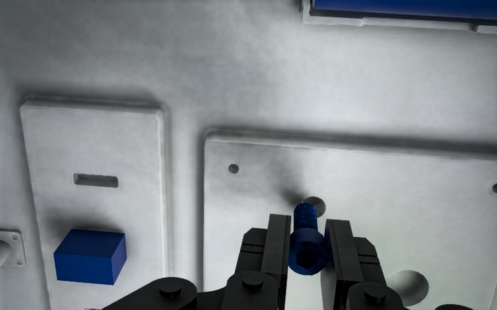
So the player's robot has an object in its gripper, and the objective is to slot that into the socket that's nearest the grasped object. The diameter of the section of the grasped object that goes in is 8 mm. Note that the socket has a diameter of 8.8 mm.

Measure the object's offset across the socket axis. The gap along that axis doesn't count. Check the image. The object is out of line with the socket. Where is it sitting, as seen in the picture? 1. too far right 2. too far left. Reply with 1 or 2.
2
